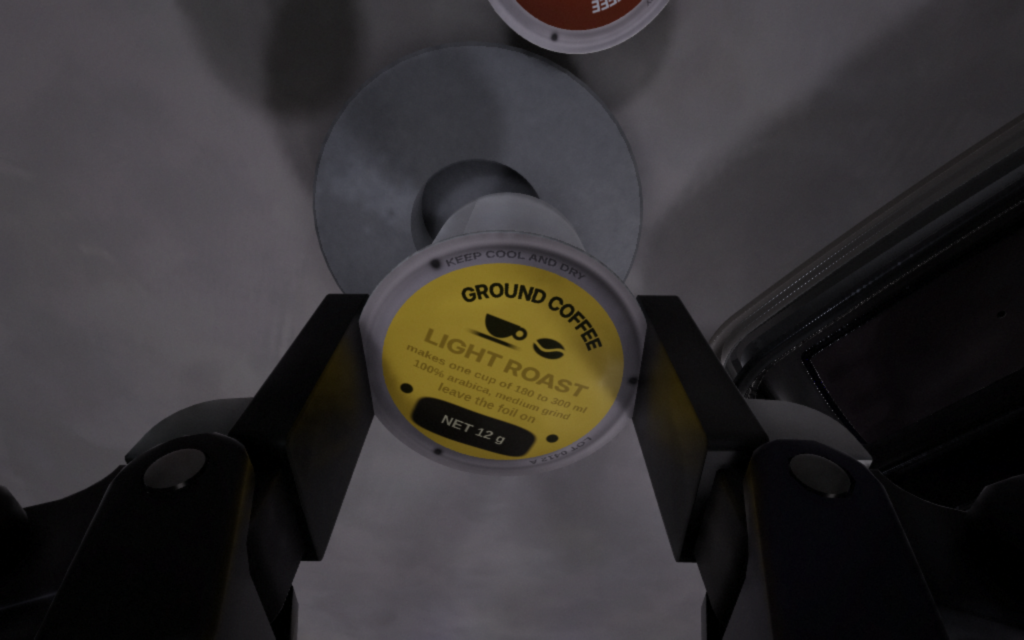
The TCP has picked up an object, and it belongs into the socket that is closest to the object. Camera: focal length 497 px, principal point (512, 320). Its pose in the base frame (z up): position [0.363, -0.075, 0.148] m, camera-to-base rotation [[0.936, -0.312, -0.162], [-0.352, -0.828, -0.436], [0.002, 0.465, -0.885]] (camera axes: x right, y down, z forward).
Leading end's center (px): (508, 265)
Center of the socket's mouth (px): (478, 229)
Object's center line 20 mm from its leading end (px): (506, 303)
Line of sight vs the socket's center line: 18°
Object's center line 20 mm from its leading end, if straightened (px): (507, 299)
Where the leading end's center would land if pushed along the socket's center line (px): (508, 228)
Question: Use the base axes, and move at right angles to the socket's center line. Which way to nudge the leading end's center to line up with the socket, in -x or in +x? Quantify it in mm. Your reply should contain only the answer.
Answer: 8.5 mm -x
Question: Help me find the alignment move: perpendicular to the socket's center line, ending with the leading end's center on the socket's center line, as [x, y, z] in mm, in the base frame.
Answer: [-8.5, 3.1, 0.0]
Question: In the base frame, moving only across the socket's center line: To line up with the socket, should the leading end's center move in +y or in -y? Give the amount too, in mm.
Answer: 3.1 mm +y
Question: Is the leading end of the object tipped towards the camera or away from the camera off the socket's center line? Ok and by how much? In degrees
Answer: 3° towards
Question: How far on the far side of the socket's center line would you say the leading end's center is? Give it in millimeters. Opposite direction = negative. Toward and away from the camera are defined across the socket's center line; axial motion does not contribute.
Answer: -1.2
